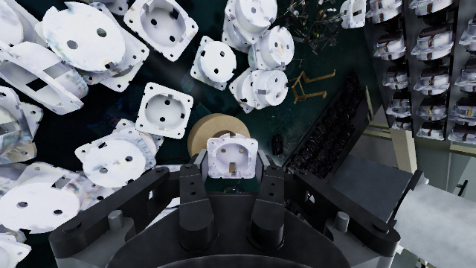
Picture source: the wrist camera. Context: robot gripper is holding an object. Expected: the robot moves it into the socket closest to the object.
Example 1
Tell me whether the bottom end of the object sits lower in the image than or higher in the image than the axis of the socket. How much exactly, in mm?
higher, 4 mm

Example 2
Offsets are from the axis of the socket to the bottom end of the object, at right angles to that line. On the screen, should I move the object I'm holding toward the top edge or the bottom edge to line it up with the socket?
bottom

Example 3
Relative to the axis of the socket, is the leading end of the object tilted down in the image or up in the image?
up

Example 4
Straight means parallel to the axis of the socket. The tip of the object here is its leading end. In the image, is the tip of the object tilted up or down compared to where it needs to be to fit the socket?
up

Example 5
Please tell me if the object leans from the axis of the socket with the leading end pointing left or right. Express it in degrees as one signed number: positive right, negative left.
26

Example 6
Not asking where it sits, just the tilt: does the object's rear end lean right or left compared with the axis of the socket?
left

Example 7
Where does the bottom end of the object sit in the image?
(232, 150)

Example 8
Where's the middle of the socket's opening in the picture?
(224, 147)

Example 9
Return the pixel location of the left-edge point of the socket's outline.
(206, 150)

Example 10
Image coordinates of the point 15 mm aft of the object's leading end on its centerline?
(232, 157)

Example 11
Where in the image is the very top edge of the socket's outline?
(223, 130)

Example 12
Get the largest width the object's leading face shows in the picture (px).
38 px

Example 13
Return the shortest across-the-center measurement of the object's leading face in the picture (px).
33 px

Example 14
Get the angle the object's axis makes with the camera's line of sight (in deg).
30 degrees

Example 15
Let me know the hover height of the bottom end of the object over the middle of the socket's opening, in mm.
24 mm

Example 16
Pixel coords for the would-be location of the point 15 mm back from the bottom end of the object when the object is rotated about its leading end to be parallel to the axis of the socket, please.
(238, 154)

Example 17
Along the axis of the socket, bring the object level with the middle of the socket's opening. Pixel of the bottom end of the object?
(223, 144)

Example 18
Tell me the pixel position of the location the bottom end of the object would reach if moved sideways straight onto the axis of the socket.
(232, 153)
